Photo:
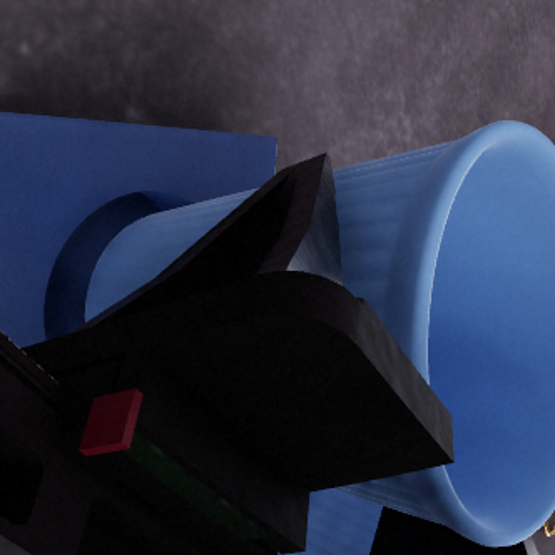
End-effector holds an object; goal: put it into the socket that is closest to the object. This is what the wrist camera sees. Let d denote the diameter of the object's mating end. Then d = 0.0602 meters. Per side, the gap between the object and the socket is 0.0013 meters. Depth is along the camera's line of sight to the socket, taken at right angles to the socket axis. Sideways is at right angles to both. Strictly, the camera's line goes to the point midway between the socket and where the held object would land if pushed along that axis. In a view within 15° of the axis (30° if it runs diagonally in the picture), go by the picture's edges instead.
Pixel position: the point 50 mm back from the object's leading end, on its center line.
(308, 325)
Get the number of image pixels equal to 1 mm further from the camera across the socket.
3.0
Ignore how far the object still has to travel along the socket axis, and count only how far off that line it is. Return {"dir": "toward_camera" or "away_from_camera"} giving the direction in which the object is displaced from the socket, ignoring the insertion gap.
{"dir": "away_from_camera"}
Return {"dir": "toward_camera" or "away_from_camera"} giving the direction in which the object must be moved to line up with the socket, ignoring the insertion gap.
{"dir": "toward_camera"}
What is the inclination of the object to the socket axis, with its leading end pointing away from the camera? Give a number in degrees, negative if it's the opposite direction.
-1
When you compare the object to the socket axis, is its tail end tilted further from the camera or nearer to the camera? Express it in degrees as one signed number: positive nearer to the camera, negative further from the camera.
-1
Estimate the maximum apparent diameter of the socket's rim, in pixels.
229 px
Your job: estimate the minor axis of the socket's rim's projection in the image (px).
187 px
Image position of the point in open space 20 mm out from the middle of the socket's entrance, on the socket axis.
(190, 323)
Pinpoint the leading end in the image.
(167, 315)
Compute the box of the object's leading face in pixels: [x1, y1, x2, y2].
[82, 213, 238, 415]
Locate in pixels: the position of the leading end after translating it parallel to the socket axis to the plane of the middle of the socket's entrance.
(154, 310)
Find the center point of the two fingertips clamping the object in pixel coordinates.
(377, 281)
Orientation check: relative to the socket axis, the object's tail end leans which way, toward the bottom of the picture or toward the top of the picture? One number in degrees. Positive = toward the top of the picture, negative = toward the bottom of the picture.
10
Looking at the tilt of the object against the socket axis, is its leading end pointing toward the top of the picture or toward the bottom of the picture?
Down
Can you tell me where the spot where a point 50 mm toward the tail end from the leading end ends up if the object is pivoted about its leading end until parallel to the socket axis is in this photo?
(295, 363)
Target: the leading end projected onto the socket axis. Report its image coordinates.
(159, 311)
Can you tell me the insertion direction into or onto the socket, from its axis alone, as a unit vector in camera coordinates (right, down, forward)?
[-0.78, -0.07, 0.62]
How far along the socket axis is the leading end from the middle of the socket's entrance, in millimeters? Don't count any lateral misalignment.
6.1 mm
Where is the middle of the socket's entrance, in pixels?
(147, 306)
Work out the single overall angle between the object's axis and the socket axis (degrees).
10 deg
